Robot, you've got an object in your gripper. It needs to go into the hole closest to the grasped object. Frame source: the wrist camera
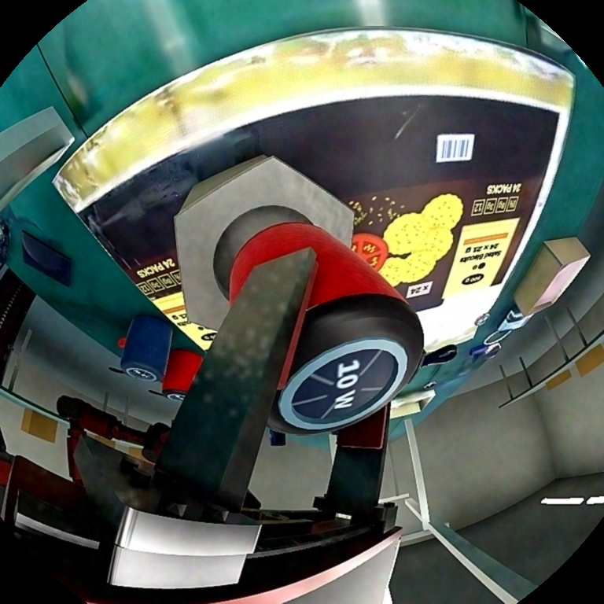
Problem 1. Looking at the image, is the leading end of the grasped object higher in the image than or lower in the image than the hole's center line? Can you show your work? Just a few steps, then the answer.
Leading end at [289, 278], hole at [271, 263]
Gap along the axis ≈ 18.0 mm
Pushed straight in, it lands at [281, 269]
Its miss has a component of 7.7 px toward the bottom of the picture
Scale that way ≈ 1.39 px/mm
Offset = 7.7 / 1.39 = 5.5 mm
=> lower
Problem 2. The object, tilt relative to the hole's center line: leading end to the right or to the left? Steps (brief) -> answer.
Leading end at [289, 278]
50 mm back along its center line: [314, 327]
If it were straight, that would be at [323, 315]
The difference has a component of 7.9 px to the left
At about 2.0 px/mm, that's 7.9 / 2.0 = 4.0 mm
Its tail end leans asin(4.0 / 50) = 5° that way, so its leading end points to the right
=> right
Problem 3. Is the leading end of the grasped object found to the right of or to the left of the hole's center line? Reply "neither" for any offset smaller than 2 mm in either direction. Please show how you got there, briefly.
Leading end at [289, 278], hole at [271, 263]
Gap along the axis ≈ 18.0 mm
Pushed straight in, it lands at [281, 269]
Its miss has a component of 9.2 px to the right
Scale that way ≈ 1.42 px/mm
Offset = 9.2 / 1.42 = 6.5 mm
=> right
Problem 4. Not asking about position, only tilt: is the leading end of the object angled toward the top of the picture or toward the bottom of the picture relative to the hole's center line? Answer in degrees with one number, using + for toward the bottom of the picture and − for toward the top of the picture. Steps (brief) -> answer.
Leading end at [289, 278]
50 mm back along its center line: [314, 327]
If it were straight, that would be at [323, 315]
The difference has a component of 10.9 px toward the bottom of the picture
At about 1.85 px/mm, that's 10.9 / 1.85 = 5.9 mm
Its tail end leans asin(5.9 / 50) = 7° that way, so its leading end points toward the top of the picture
=> -7
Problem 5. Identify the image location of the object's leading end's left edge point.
[230, 284]
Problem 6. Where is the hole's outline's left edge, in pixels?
[213, 271]
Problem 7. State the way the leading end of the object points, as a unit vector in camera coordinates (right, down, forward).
[-0.27, -0.53, 0.80]
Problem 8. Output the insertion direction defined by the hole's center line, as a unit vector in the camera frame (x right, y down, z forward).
[-0.35, -0.42, 0.84]
